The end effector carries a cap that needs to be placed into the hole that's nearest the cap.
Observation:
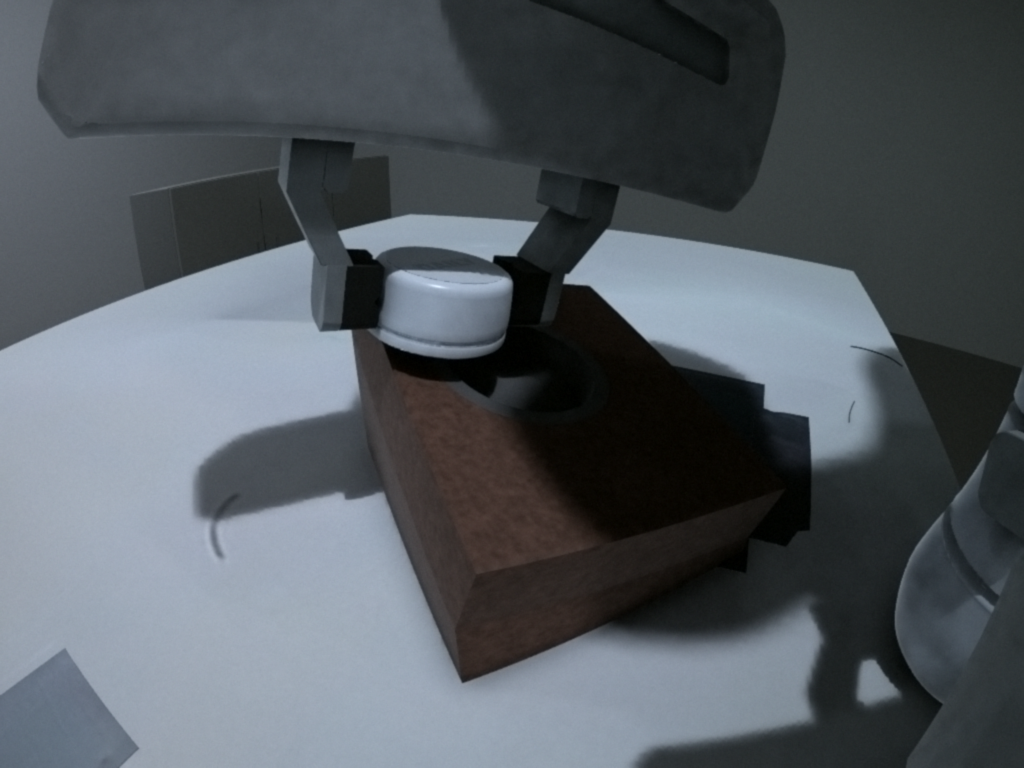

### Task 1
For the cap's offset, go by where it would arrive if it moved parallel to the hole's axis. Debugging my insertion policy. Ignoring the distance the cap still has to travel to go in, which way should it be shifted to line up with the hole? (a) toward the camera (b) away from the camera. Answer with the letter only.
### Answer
b
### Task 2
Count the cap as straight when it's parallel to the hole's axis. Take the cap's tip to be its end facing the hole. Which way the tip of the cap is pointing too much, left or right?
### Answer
It points too much to the right.
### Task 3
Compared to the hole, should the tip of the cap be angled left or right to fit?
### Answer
Left.
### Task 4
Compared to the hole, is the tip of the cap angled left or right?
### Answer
Right.
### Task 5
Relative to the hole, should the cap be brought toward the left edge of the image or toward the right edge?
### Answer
It should be brought toward the right edge.
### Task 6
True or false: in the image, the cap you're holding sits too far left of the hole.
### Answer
True
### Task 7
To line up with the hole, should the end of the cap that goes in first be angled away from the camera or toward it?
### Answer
away
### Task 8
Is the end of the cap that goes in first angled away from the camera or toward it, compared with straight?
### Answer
toward
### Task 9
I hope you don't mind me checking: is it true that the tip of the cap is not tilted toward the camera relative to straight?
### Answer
No
